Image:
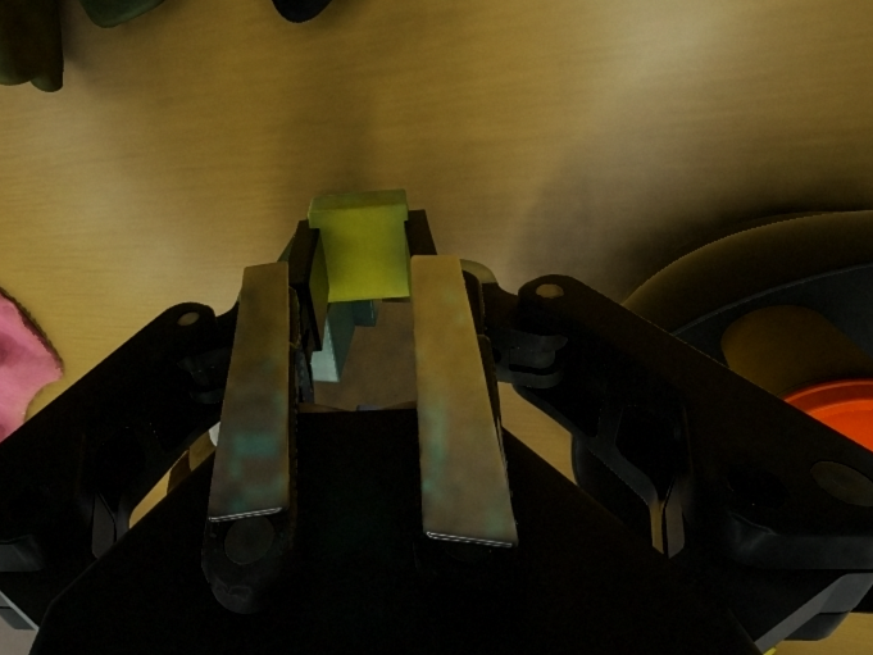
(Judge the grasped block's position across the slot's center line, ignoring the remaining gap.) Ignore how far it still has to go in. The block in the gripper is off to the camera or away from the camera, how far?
Away from the camera, 2.9 mm.

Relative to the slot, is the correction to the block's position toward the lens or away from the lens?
Toward the lens

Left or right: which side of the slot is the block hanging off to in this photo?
left

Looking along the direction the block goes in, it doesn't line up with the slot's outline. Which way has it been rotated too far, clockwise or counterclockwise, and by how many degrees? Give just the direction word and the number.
counterclockwise 11

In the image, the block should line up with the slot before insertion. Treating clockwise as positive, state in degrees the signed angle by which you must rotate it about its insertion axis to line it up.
+11°
